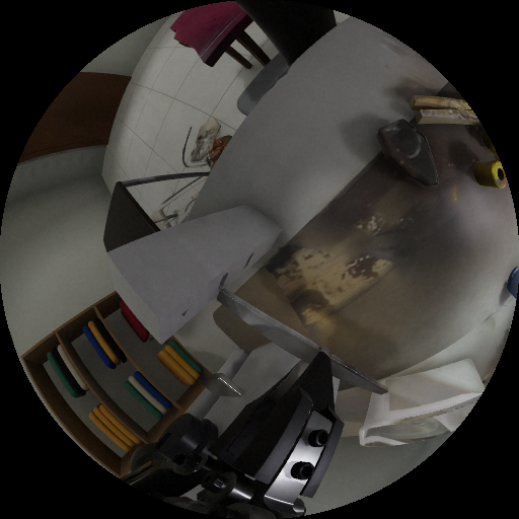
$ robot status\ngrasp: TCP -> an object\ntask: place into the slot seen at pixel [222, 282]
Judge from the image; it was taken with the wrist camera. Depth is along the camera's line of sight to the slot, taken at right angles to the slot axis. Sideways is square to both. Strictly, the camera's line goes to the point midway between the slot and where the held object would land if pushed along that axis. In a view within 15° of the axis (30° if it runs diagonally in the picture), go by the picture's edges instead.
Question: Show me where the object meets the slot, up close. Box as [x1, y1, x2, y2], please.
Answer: [190, 250, 300, 360]
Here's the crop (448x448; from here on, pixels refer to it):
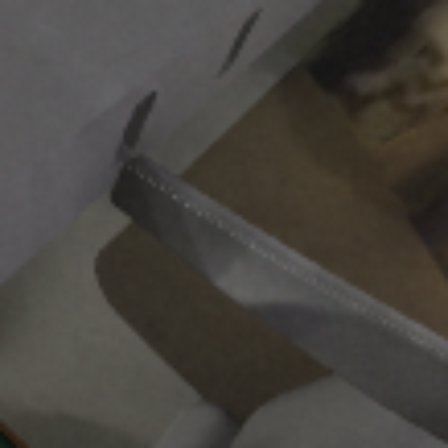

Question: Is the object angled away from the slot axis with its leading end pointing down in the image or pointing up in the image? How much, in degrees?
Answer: Down, 2 deg

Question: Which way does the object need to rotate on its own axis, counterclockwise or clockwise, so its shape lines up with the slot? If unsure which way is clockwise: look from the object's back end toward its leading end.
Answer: Counterclockwise

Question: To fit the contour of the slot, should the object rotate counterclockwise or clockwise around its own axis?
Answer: Counterclockwise

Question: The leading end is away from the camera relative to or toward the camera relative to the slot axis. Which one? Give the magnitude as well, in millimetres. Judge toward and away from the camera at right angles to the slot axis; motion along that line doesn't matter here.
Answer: Away, 9 mm

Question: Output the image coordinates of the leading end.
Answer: (122, 175)

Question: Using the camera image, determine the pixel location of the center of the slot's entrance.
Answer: (133, 130)

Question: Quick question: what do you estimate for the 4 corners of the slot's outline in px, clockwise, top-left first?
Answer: (135, 105), (161, 85), (132, 151), (108, 172)

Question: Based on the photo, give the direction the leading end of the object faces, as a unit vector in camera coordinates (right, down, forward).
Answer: [-0.82, -0.53, 0.21]

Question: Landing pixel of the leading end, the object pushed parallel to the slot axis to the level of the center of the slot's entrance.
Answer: (122, 175)

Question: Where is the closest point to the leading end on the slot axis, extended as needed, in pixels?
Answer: (133, 130)
